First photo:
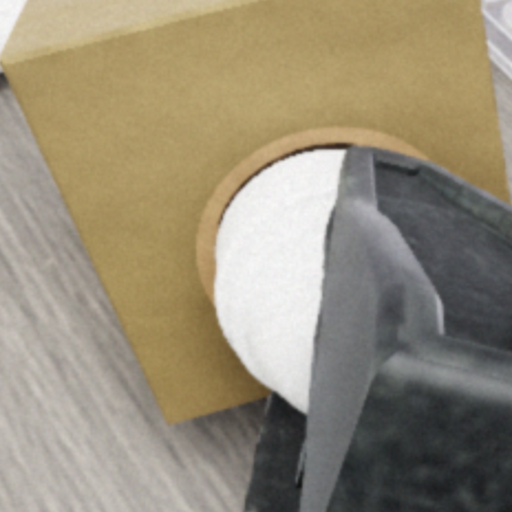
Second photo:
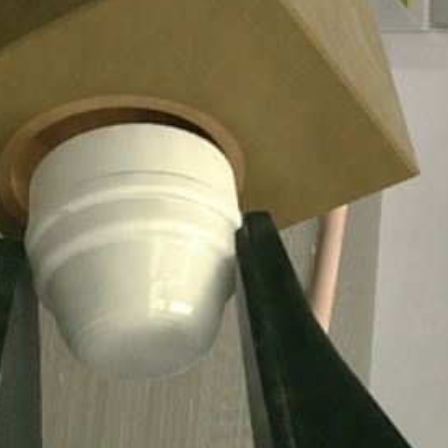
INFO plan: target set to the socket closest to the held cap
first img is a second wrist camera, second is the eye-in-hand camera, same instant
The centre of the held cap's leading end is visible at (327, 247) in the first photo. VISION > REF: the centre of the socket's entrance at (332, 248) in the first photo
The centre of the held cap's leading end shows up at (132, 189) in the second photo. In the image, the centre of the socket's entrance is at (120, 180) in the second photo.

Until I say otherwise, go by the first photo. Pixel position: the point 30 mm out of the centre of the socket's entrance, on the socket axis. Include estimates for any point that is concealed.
(363, 367)

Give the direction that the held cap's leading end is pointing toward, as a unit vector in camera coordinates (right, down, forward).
[-0.22, -0.49, 0.84]

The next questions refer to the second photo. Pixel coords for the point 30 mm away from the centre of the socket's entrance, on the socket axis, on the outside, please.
(125, 338)

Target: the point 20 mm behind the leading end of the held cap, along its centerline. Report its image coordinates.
(138, 294)

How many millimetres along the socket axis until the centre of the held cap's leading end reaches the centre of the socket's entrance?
4 mm

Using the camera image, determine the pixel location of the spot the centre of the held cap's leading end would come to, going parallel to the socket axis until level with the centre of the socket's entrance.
(131, 172)

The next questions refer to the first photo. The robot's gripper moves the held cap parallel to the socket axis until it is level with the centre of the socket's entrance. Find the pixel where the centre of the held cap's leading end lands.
(324, 235)

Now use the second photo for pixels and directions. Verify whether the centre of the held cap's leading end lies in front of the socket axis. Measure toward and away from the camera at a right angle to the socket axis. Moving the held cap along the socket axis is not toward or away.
yes

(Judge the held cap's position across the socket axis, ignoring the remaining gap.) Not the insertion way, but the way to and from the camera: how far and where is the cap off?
2 mm too close to the camera

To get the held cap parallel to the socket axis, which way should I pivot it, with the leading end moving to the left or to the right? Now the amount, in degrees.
1 degree right

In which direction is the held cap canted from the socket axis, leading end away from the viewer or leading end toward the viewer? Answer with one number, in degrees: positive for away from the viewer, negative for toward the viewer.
-1
